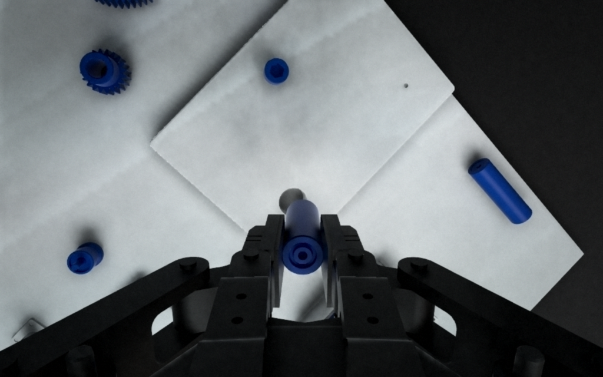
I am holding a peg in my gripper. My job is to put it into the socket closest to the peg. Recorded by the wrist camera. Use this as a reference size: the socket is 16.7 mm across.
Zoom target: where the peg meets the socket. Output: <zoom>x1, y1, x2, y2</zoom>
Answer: <zoom>260, 160, 380, 280</zoom>
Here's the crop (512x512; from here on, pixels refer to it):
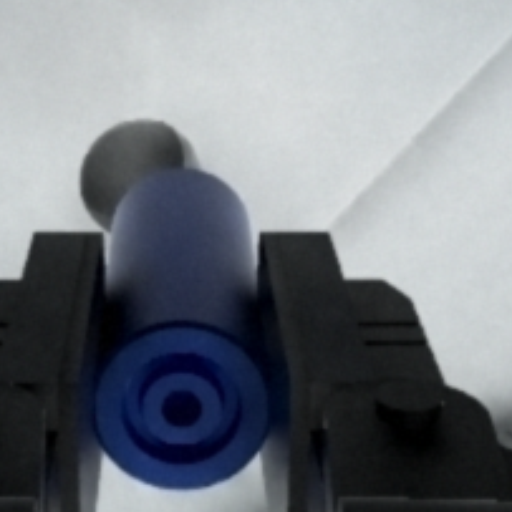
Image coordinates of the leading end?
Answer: (181, 233)
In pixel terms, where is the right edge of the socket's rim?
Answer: (201, 177)
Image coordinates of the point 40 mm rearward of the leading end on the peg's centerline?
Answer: (181, 369)
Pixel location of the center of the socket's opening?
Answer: (141, 179)
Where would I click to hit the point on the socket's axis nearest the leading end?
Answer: (185, 232)
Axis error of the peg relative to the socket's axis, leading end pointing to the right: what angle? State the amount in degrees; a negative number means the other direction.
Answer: 10
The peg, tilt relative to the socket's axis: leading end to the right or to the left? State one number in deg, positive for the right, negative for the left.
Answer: 10
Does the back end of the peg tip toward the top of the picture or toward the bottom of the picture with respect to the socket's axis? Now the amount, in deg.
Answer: Down, 6°
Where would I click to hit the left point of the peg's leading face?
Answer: (111, 232)
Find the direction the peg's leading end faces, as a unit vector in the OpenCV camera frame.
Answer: [0.00, -0.25, 0.97]
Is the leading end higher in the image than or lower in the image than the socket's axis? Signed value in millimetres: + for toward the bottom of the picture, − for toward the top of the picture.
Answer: 0.1
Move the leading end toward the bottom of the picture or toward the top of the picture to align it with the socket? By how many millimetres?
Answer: Up, 0.1 mm
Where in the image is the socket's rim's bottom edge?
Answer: (141, 239)
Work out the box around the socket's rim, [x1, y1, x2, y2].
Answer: [80, 119, 201, 239]
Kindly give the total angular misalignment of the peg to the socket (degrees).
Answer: 12°
